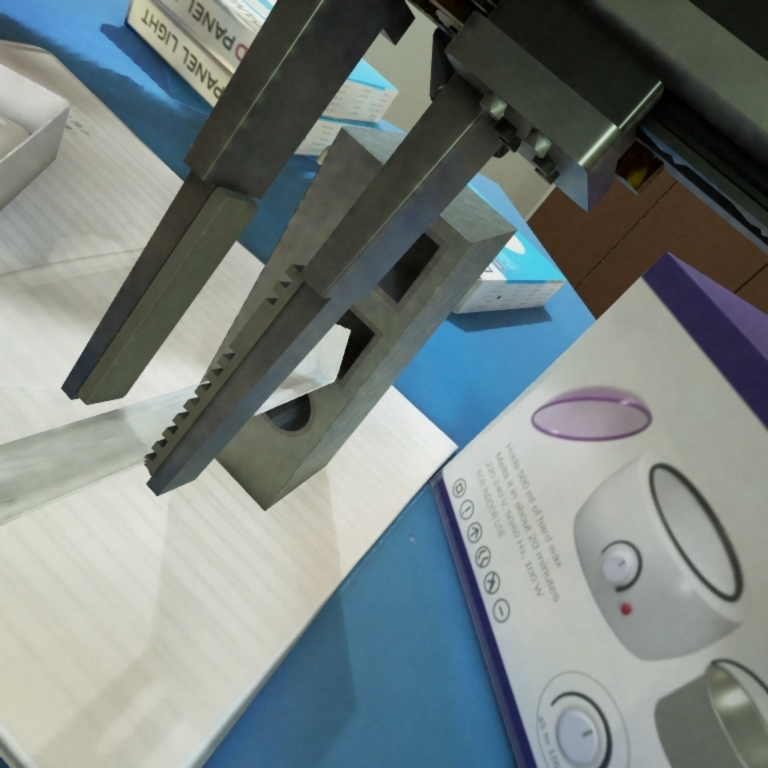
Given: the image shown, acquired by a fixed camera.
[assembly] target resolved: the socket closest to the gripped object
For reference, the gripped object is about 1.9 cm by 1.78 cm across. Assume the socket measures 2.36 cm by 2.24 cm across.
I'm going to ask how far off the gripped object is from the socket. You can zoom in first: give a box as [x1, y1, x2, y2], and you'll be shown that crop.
[220, 220, 420, 420]
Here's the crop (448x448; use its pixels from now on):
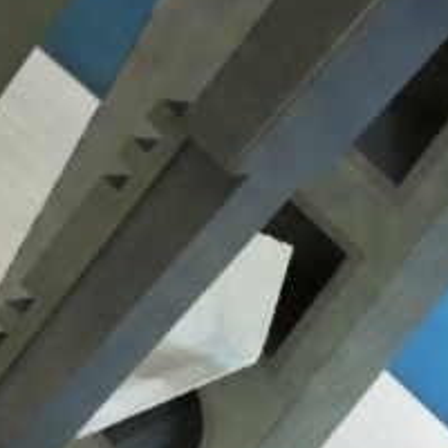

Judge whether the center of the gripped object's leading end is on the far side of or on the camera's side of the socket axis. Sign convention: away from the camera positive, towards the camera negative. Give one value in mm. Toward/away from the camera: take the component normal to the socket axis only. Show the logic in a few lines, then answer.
Leading end at (219, 279), socket at (252, 254)
Gap along the axis ≈ 6.6 mm
Pushed straight in, it lands at (244, 268)
Its miss has a component of 12.5 px away from the camera
Scale that way ≈ 5.46 px/mm
Offset = 12.5 / 5.46 = 2.3 mm
So: 2.3

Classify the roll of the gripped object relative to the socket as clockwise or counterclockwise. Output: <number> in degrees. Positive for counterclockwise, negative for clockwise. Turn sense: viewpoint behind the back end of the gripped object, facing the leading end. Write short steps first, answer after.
Across its leading end, its midline runs from (204, 335) to (236, 222)
Matched to the socket, that would run from (187, 323) to (253, 234)
So it's rolled about 21° counterclockwise
So: 21

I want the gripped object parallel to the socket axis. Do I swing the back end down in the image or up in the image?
down

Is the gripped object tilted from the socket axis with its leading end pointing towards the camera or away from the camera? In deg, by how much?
7° away
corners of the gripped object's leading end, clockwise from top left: (180, 198), (292, 247), (259, 360), (151, 310)
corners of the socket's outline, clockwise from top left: (233, 145), (348, 255), (270, 359), (163, 254)
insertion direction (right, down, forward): [0.47, -0.29, 0.83]
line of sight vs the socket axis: 36°
